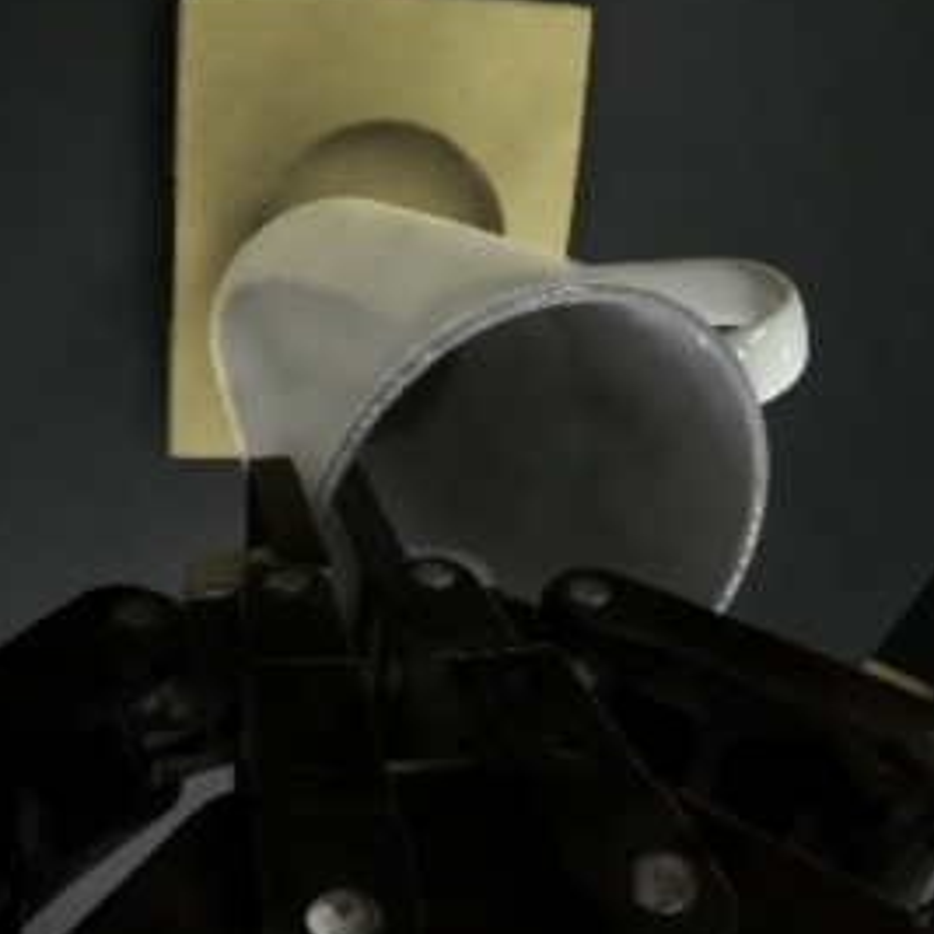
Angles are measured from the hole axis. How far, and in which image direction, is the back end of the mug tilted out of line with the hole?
5° to the right

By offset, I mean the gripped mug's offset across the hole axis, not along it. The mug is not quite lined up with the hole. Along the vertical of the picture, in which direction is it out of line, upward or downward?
Downward

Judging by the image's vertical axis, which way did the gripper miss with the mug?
Down

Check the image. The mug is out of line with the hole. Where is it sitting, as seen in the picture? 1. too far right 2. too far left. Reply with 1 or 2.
2

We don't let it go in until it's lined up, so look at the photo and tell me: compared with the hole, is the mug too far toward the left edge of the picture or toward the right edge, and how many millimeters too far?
Toward the left edge, 14.7 mm

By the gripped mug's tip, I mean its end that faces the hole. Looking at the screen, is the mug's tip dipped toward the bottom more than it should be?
Yes

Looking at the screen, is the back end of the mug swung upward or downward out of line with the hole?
upward
